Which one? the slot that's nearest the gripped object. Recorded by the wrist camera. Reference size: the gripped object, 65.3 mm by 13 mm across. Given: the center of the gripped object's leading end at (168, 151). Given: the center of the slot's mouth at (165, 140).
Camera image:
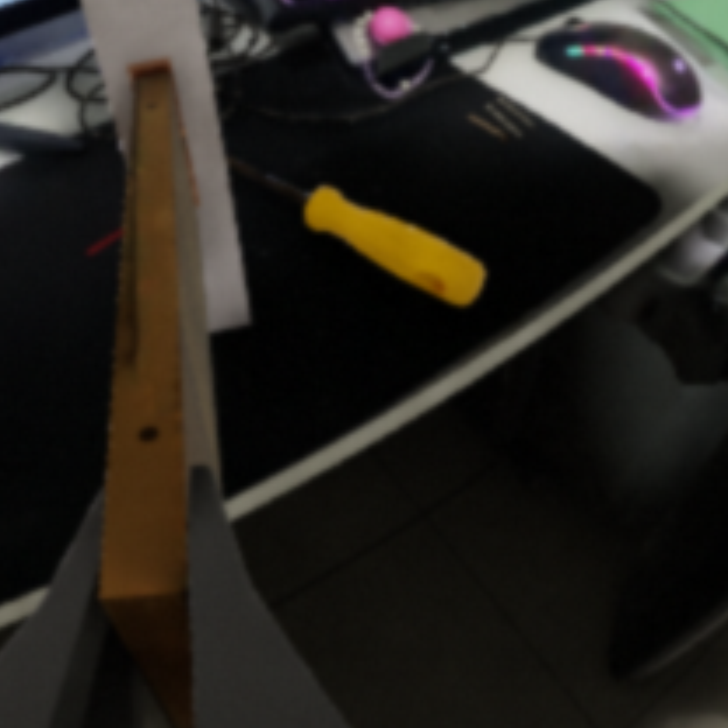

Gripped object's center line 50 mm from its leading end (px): (170, 216)

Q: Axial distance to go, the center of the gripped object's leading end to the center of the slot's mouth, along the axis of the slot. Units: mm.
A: Can't tell exactly from this far: about 0 to 17 mm. A closer look would settle it.
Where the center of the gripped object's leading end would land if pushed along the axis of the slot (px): (166, 141)
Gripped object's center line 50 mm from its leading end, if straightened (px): (183, 234)

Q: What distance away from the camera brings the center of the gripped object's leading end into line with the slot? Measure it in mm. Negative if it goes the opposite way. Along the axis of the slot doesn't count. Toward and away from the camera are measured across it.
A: 0

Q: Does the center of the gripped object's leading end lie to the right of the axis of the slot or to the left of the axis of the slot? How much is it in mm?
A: 0 mm

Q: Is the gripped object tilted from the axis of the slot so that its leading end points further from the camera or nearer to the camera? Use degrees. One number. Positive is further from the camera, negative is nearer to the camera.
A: +9

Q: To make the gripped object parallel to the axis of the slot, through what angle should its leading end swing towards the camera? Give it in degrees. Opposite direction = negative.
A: +9

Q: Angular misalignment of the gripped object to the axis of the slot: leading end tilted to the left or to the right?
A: Right

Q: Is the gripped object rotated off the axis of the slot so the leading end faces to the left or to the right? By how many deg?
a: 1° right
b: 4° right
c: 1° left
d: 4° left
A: b
